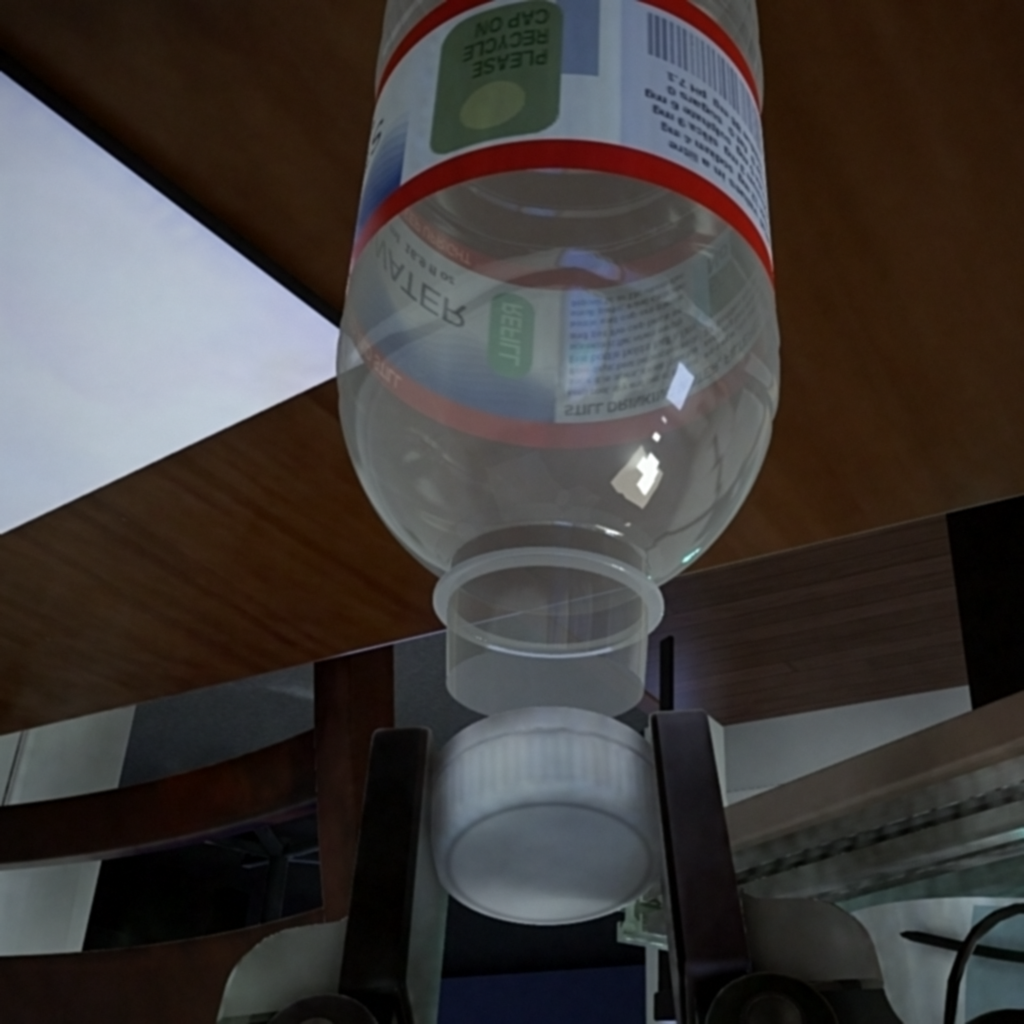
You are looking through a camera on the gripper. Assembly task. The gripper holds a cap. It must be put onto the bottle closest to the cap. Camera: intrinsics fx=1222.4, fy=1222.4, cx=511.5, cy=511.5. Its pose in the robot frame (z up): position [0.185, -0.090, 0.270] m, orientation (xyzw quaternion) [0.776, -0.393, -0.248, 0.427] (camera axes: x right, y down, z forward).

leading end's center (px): (546, 782)
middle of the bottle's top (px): (544, 689)
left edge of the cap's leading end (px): (428, 782)
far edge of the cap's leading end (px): (545, 850)
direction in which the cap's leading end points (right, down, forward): [-0.01, -0.65, 0.76]
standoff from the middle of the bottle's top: 10.3 mm
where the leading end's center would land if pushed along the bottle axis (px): (549, 703)
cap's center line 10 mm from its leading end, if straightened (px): (543, 864)
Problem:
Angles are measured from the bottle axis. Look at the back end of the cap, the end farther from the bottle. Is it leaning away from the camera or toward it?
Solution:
Toward it
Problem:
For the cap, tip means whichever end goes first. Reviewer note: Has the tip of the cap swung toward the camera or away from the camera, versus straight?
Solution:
The tip has swung 19° away from the camera.
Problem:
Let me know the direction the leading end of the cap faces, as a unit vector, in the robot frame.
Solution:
[-0.29, -0.14, -0.95]
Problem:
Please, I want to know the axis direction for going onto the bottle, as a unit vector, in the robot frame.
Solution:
[0.00, 0.00, -1.00]
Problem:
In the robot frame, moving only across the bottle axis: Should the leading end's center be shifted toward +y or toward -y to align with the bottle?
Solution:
+y
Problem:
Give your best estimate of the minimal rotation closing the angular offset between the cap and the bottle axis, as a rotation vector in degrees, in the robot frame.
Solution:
[8, -17, 0]
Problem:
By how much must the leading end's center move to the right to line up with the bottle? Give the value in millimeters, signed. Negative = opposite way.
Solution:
-0.6
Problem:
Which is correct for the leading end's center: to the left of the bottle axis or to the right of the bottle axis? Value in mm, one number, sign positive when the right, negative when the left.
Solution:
+0.6
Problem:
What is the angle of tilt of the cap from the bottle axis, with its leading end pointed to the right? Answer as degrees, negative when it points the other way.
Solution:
-3
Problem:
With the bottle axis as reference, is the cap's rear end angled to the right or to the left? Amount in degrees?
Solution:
right, 3 degrees
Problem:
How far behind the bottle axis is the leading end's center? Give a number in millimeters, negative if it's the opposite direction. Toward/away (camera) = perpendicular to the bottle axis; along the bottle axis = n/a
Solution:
+4.8
